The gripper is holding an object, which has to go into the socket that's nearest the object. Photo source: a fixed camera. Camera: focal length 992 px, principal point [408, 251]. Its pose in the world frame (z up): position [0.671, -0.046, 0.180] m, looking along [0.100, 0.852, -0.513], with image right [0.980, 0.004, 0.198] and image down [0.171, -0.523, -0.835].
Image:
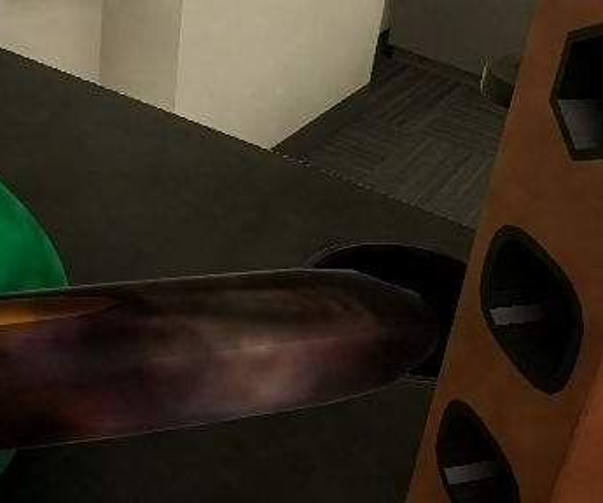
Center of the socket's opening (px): [527, 307]
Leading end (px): [421, 323]
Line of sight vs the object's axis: 59 degrees
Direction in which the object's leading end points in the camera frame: [0.86, -0.04, 0.51]
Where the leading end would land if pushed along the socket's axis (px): [509, 313]
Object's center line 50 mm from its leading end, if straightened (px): [90, 358]
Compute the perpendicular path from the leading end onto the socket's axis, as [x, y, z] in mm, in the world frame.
[1.6, -3.4, 4.0]
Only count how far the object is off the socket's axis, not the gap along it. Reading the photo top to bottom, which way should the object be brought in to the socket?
Toward the top
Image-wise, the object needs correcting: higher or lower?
Higher
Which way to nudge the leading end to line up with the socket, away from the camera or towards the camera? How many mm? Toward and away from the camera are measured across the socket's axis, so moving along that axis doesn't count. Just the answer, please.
Towards, 5.5 mm
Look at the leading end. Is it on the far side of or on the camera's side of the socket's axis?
Far side
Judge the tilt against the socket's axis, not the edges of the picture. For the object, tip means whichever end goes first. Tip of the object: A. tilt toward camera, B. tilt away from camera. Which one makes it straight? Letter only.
A
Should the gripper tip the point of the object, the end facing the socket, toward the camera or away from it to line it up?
Toward the camera
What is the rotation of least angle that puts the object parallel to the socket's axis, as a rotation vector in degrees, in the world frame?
[1, -3, -3]
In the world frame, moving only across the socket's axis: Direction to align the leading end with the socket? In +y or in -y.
-y
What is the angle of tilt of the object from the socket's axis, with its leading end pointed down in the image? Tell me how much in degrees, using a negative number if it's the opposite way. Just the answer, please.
1
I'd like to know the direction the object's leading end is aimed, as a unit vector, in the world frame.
[0.89, 0.46, -0.06]
